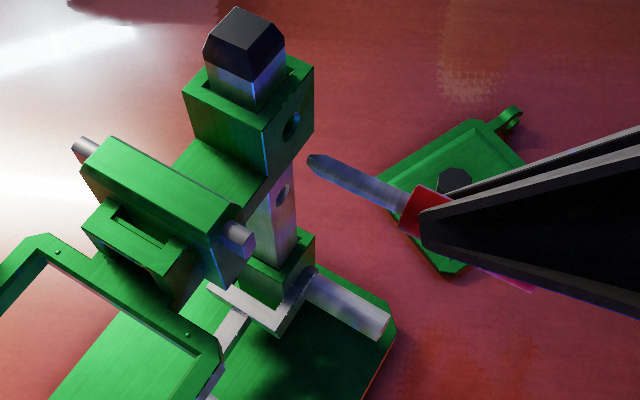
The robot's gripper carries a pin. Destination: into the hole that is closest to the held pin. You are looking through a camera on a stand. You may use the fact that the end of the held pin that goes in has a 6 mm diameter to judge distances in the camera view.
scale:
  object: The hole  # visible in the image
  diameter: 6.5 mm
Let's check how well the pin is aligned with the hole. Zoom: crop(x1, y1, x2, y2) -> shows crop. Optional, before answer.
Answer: crop(260, 50, 420, 210)
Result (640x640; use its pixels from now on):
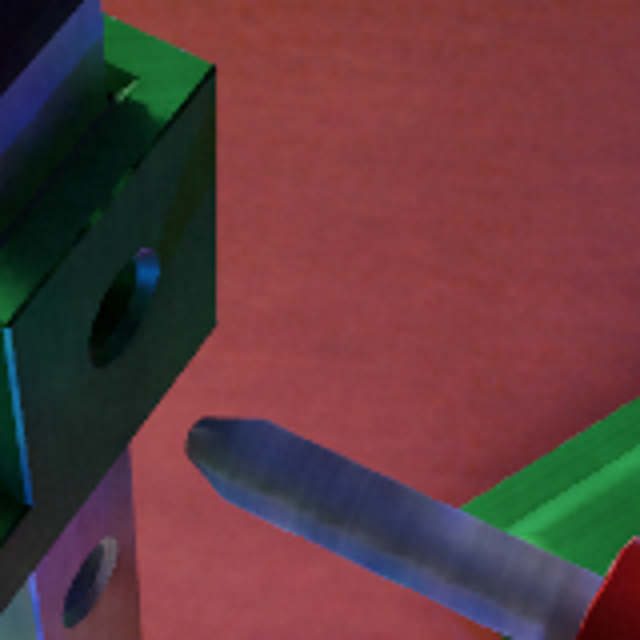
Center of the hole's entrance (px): [120, 307]
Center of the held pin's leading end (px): [191, 435]
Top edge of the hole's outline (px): [144, 259]
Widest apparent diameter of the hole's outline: 105 px
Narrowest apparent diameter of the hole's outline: 35 px
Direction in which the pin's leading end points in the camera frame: [-0.88, -0.43, 0.22]
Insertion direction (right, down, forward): [-0.86, -0.45, 0.24]
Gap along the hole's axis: 7.1 mm
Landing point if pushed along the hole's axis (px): [101, 388]
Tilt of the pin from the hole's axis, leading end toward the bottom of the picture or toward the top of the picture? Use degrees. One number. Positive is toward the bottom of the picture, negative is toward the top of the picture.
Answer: +2
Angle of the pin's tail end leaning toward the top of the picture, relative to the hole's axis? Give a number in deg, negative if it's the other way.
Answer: +2
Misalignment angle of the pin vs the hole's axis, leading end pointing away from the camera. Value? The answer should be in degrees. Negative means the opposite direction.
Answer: -2
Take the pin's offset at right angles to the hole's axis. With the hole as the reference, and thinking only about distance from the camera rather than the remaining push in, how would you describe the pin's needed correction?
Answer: Closer to the camera
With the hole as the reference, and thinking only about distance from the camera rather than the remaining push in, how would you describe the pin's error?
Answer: Further from the camera than the target
